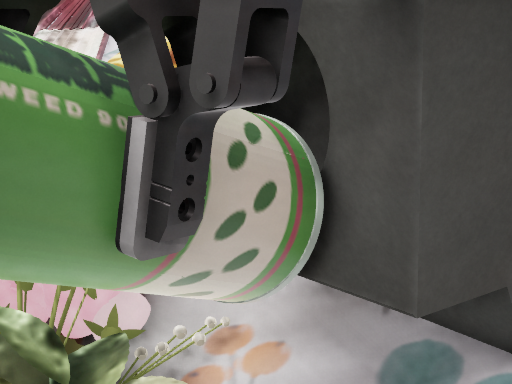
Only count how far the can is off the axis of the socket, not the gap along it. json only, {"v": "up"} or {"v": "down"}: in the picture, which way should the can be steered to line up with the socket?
{"v": "up"}
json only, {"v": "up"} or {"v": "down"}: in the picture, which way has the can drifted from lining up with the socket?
{"v": "down"}
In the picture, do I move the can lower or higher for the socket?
Move it higher in the picture.
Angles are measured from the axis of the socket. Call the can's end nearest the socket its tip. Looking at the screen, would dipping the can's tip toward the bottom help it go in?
No
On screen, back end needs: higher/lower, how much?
Lower, 16°
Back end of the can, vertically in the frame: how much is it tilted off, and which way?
16°, up
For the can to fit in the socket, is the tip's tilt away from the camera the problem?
Yes
